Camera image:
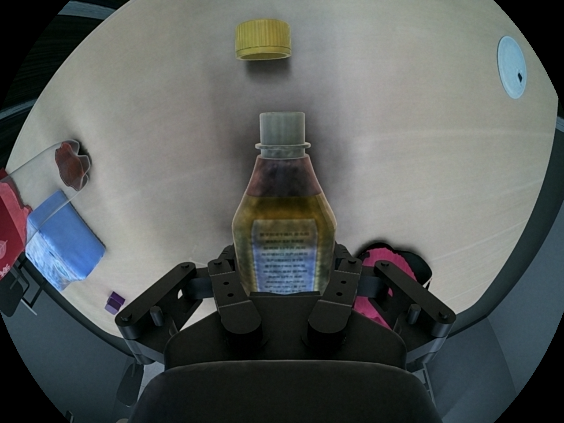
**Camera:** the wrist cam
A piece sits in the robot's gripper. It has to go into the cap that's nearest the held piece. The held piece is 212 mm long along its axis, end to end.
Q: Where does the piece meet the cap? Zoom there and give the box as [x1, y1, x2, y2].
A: [180, 30, 440, 290]
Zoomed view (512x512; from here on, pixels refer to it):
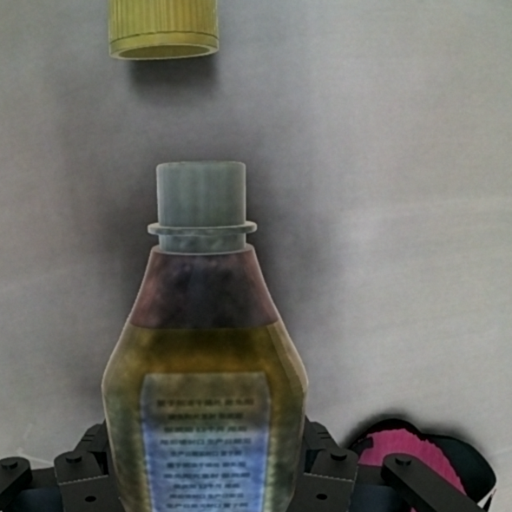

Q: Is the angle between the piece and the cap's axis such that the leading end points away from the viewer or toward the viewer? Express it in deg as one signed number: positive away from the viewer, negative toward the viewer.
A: 11

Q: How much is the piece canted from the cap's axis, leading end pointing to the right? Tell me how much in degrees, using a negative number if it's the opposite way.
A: 1

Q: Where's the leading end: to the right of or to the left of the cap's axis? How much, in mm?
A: right, 9 mm
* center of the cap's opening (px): (164, 52)
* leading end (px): (200, 163)
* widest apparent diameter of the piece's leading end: 88 px
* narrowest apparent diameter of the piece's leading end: 5 px
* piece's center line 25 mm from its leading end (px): (202, 246)
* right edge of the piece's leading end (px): (244, 163)
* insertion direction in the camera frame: [-0.03, -0.82, -0.57]
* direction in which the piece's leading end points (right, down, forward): [-0.02, -0.91, -0.41]
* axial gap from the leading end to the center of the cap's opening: 34 mm
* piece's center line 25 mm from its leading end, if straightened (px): (202, 243)
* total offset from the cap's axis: 10 mm
